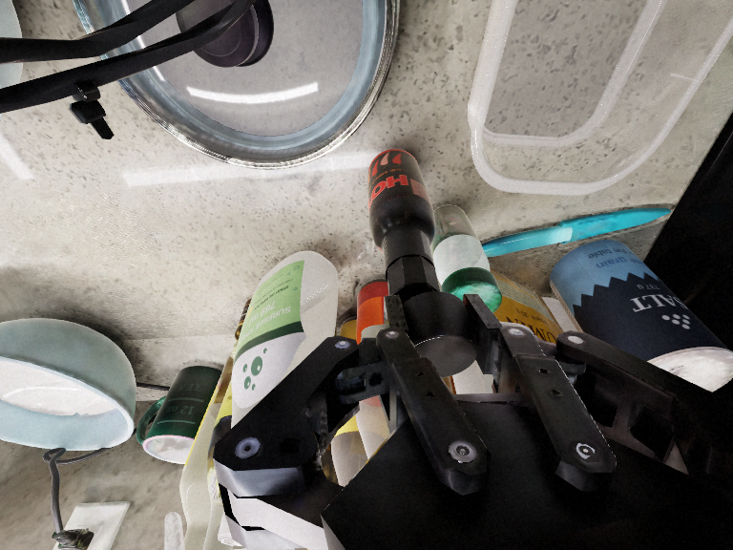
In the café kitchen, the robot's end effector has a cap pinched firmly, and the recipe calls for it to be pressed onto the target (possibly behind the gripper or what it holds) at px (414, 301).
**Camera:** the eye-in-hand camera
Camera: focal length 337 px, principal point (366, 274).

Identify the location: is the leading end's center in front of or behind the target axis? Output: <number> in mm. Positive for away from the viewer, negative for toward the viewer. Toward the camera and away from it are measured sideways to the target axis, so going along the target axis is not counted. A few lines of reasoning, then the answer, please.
Leading end at (430, 315), target at (414, 301)
Gap along the axis ≈ 16.3 mm
Pushed straight on, it lands at (425, 292)
Its miss has a component of 6.5 px toward the viewer
Scale that way ≈ 1.3 px/mm
Offset = 6.5 / 1.3 = 5.0 mm
Answer: -5.0
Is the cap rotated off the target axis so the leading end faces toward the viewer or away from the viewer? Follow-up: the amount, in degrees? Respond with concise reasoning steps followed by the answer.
Leading end at (430, 315)
20 mm back along its center line: (437, 348)
If it were straight, that would be at (437, 348)
The difference has a component of 0.1 px toward the viewer
At about 1.32 px/mm, that's 0.1 / 1.32 = 0.1 mm
Its tail end leans asin(0.1 / 20) = 0° that way
Answer: 0 degrees
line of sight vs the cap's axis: 49 degrees
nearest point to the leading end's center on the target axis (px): (418, 324)
